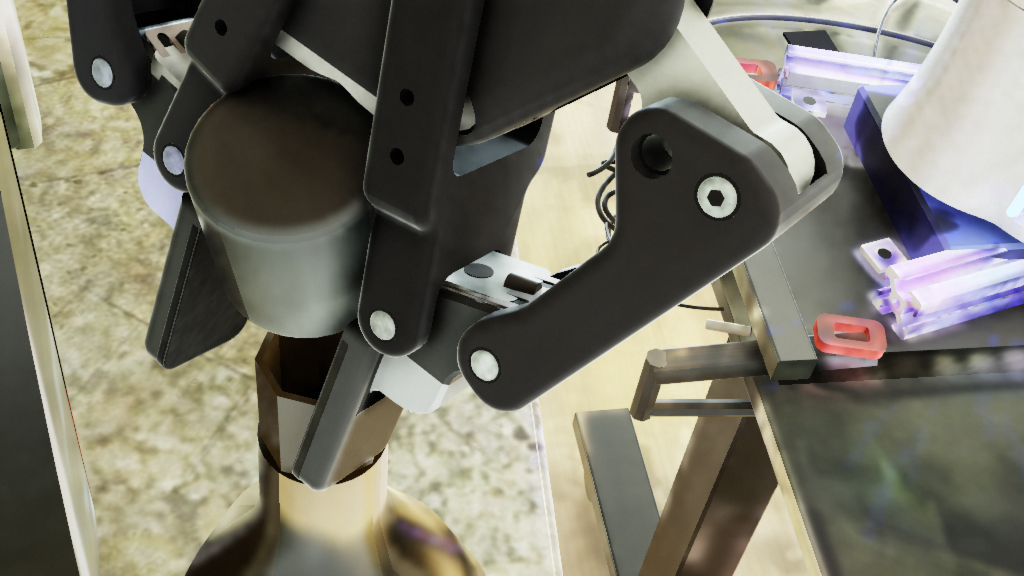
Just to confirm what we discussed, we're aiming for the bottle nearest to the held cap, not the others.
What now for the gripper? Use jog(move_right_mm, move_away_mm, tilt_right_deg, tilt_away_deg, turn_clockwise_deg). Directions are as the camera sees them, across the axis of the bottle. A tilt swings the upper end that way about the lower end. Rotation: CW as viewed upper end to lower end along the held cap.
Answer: jog(1.8, 3.2, 6, 12, 0)

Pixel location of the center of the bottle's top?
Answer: (322, 355)

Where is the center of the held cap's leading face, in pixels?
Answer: (311, 262)

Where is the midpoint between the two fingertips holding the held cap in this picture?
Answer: (264, 403)

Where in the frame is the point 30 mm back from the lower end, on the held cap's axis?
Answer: (289, 161)

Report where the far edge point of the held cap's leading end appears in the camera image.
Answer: (309, 188)

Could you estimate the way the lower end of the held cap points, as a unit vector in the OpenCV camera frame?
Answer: [-0.03, 0.49, 0.87]

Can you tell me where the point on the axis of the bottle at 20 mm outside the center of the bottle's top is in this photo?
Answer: (322, 286)

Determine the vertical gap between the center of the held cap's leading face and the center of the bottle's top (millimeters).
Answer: 29.9 mm

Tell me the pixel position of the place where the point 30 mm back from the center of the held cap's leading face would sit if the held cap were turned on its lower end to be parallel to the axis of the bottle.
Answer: (309, 130)

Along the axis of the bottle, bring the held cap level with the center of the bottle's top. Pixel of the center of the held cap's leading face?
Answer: (313, 368)
